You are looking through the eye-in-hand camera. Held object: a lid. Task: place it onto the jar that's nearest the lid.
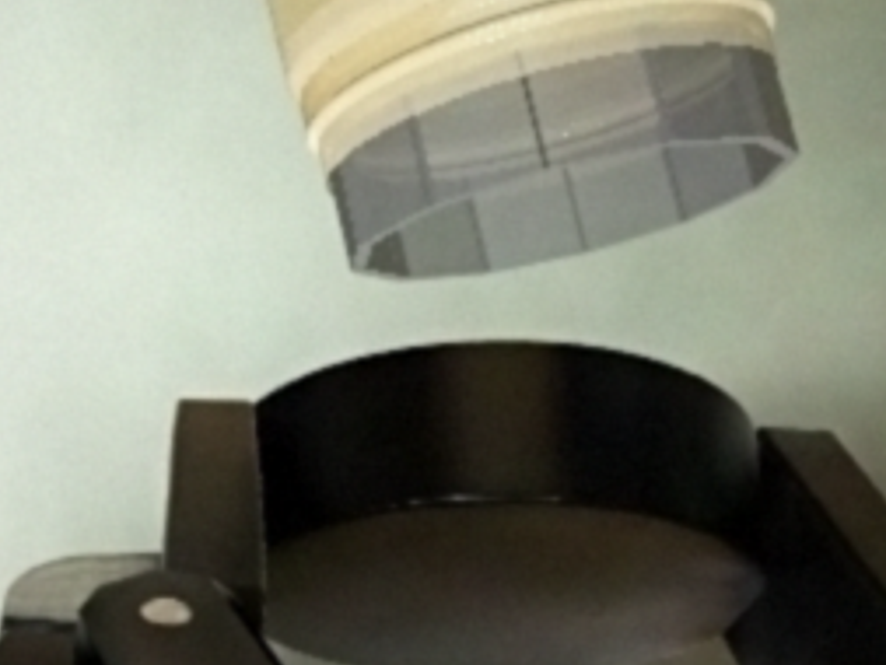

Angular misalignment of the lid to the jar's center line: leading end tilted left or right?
Right

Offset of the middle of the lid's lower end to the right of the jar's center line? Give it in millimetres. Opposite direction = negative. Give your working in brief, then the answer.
Leading end at (484, 458), jar at (569, 215)
Gap along the axis ≈ 20.8 mm
Pushed straight on, it lands at (433, 246)
Its miss has a component of 138.8 px left
Scale that way ≈ 10.67 px/mm
Offset = 138.8 / 10.67 = 13.0 mm
So: -13.0

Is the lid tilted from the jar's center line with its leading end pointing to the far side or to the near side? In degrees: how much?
19° to the far side
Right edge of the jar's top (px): (797, 158)
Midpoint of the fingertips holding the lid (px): (483, 500)
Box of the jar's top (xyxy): [351, 137, 797, 280]
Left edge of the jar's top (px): (350, 269)
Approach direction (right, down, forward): [-0.20, -0.96, 0.19]
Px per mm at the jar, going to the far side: 2.2
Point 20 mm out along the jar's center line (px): (620, 419)
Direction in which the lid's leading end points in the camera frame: [0.04, -0.89, 0.46]
